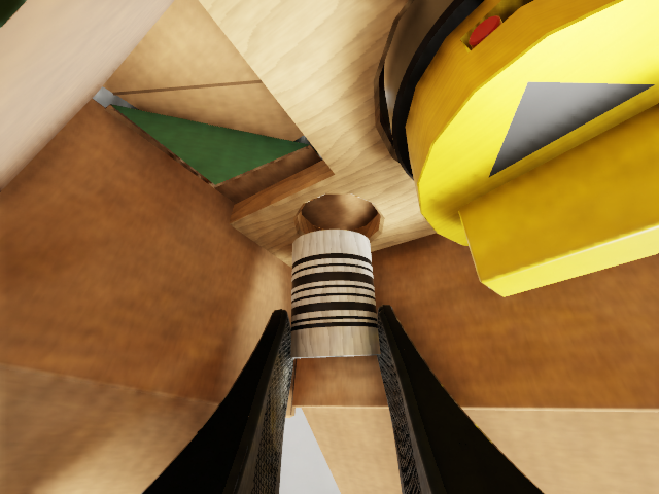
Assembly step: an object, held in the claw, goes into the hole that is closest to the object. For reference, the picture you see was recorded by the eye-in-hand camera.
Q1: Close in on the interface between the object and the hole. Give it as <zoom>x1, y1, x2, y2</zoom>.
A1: <zoom>170, 180, 440, 450</zoom>
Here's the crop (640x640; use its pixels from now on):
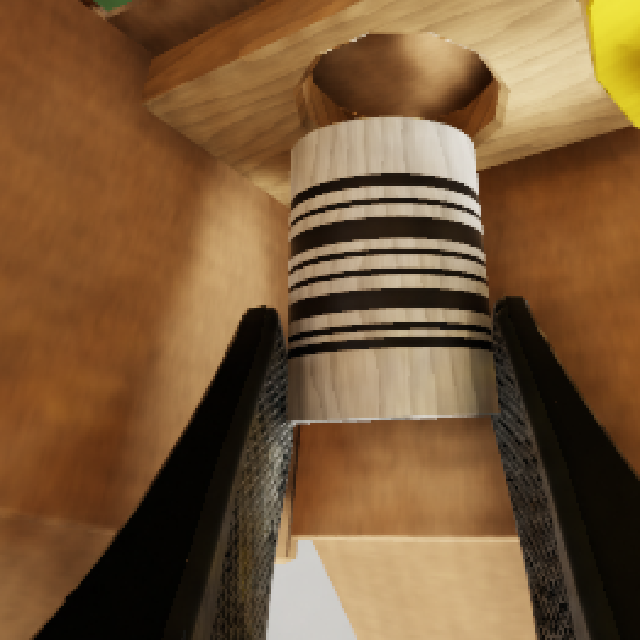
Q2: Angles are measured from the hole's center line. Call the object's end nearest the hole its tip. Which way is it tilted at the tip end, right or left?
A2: left
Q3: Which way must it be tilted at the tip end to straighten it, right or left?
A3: right
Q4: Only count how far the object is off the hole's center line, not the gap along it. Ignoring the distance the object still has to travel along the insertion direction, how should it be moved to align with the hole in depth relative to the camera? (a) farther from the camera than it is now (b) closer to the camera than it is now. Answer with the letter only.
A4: b
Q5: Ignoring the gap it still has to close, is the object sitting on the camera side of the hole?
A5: No
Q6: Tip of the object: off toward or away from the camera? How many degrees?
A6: Toward, 13°
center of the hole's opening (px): [400, 108]
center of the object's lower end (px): [382, 154]
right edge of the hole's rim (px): [505, 110]
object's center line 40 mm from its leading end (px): [391, 380]
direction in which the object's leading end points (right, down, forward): [-0.04, -0.93, 0.37]
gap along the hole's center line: 8.3 mm
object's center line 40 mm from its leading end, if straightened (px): [374, 370]
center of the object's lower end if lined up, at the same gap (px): [400, 143]
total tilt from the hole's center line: 13°
